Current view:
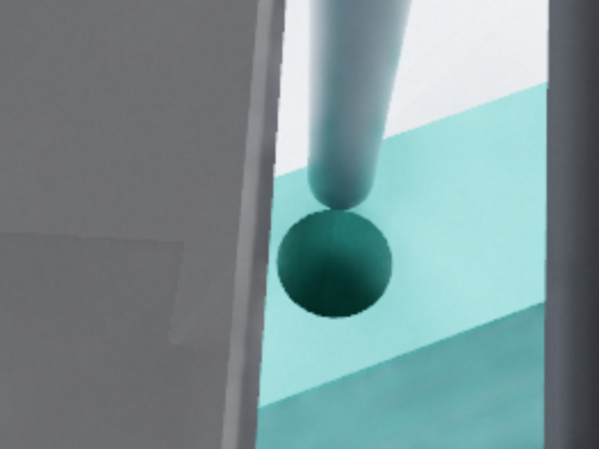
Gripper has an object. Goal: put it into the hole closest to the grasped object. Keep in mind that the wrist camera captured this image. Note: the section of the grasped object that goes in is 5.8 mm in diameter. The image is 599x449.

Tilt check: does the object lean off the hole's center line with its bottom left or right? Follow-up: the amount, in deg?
0 degrees
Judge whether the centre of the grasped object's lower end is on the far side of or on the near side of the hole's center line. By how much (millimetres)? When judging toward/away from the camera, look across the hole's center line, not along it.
Far side, 4 mm
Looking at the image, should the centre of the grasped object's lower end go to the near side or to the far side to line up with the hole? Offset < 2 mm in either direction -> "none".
Near side
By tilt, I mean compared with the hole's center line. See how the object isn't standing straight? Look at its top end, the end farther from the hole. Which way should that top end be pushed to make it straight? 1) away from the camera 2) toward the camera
1
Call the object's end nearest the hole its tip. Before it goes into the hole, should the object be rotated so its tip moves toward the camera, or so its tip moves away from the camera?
It should be rotated so its tip moves toward the camera.
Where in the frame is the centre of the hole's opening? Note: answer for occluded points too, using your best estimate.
(334, 263)
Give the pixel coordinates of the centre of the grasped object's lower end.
(340, 187)
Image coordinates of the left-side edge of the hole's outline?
(276, 256)
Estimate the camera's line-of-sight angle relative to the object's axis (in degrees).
18 degrees
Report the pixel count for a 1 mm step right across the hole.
14.4
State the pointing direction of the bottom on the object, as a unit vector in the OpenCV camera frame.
[-0.06, 0.41, 0.91]
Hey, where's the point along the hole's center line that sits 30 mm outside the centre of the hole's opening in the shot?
(355, 73)
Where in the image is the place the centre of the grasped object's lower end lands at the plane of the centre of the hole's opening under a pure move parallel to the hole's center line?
(338, 204)
